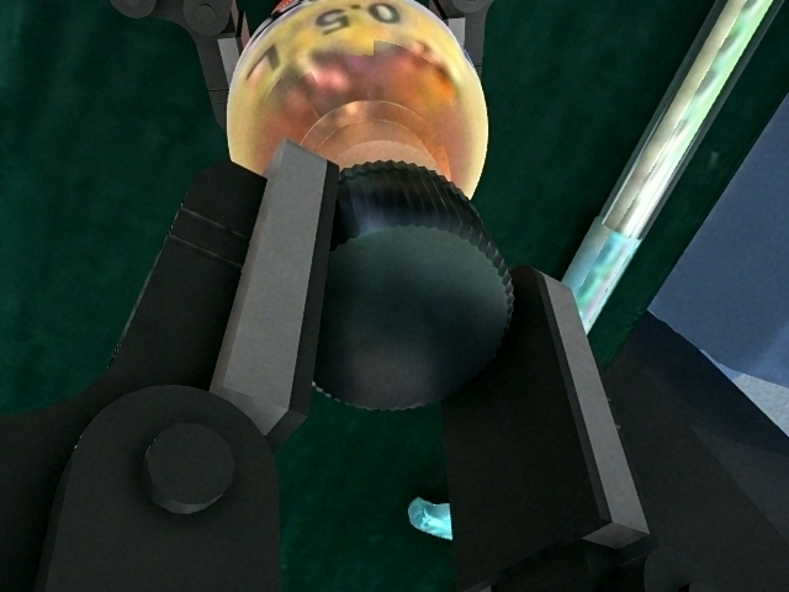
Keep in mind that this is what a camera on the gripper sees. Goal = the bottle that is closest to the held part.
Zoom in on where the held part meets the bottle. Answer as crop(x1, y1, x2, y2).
crop(250, 40, 640, 430)
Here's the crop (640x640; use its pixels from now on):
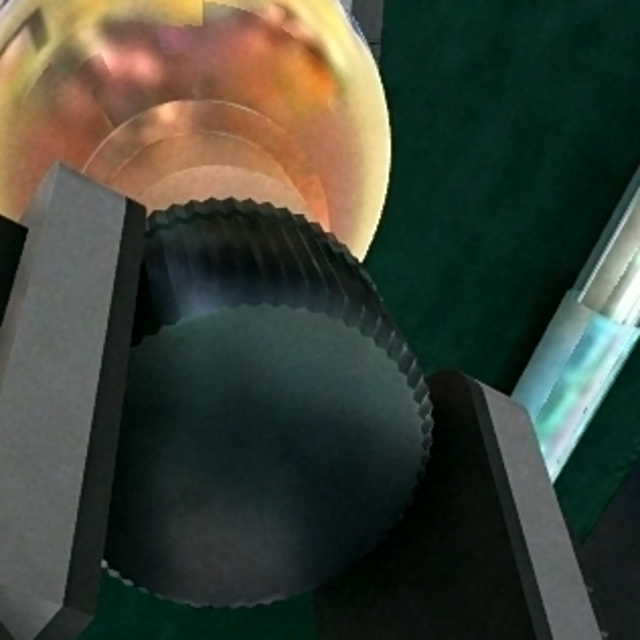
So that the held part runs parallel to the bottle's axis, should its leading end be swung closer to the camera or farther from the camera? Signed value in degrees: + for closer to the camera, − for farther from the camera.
-3
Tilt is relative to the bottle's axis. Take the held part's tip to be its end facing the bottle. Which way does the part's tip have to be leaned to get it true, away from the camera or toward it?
Away
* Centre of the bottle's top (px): (216, 285)
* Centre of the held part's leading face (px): (218, 362)
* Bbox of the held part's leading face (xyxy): [45, 196, 384, 500]
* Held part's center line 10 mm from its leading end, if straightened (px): (231, 415)
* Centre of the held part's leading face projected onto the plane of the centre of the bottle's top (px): (199, 289)
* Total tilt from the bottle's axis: 3 degrees
